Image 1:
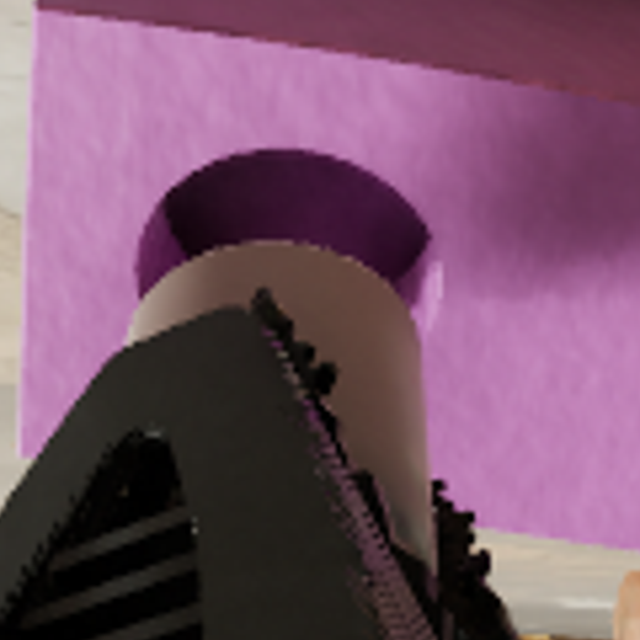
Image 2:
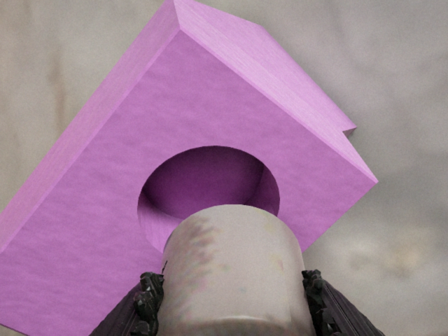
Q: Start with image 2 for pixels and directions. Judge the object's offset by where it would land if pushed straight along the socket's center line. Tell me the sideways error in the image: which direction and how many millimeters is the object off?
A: Right, 2.2 mm

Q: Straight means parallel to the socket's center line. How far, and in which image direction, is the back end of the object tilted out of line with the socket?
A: 7° to the left

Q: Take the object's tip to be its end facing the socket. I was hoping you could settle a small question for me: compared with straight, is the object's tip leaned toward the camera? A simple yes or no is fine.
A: No

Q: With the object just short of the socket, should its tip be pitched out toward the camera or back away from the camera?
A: Out toward the camera

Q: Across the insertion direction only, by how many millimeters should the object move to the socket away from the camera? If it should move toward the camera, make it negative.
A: -2.1 mm

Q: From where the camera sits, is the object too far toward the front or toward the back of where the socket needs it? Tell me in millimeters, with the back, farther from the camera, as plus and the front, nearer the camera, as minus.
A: +2.1 mm
